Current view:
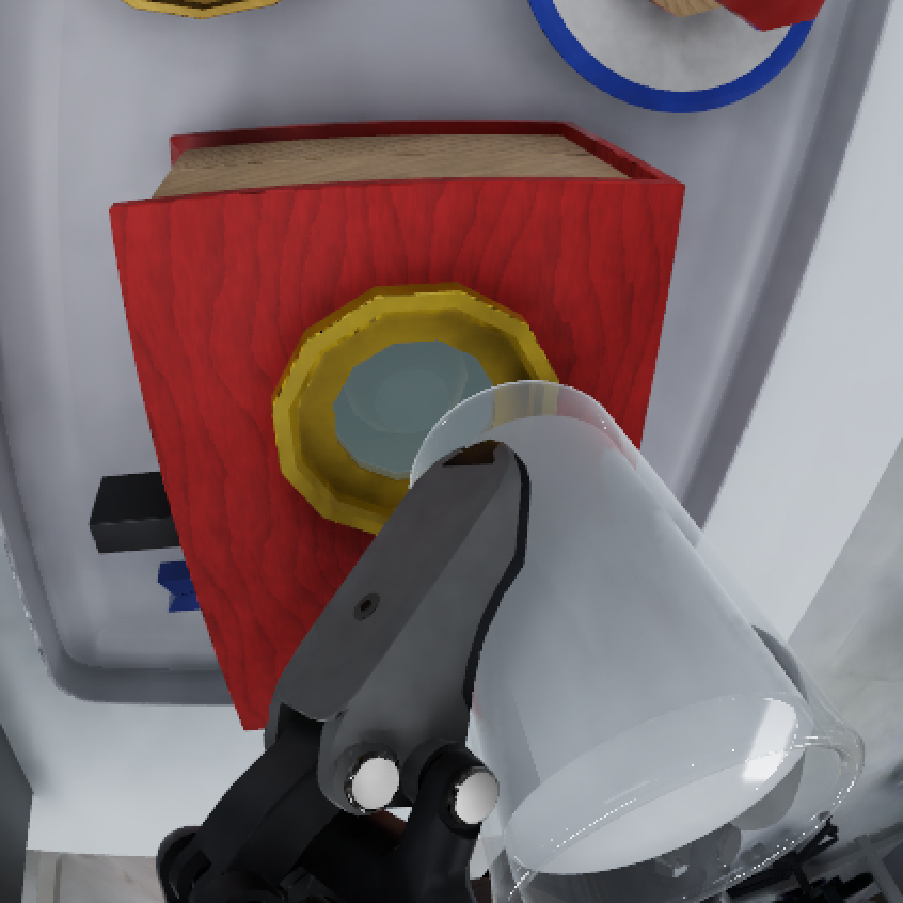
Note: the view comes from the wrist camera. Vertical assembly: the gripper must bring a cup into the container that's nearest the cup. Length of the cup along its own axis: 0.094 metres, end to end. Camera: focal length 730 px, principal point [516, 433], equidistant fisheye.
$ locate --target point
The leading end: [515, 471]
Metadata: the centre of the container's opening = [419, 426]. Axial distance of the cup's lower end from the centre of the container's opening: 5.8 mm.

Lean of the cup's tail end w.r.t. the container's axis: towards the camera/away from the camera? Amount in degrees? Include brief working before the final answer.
If it were straight, the cup would be seen about 40° from end-on
It's seen about 39° from end-on
Its tail end leans 40 - 39 = 1° towards the camera, so its leading end points away from the camera
Answer: towards, 1°
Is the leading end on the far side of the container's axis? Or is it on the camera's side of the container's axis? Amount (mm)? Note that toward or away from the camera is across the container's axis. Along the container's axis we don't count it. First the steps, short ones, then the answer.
Leading end at [515, 471], container at [419, 426]
Gap along the axis ≈ 5.8 mm
Pushed straight in, it lands at [508, 456]
Its miss has a component of 59.3 px away from the camera
Scale that way ≈ 3.61 px/mm
Offset = 59.3 / 3.61 = 16.4 mm
Answer: far side, 16.4 mm
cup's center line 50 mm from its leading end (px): [591, 636]
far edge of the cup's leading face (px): [539, 542]
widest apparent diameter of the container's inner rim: 251 px
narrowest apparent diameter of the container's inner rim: 208 px
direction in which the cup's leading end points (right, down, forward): [-0.26, -0.53, 0.80]
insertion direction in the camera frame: [-0.27, -0.55, 0.79]
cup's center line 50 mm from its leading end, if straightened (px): [591, 640]
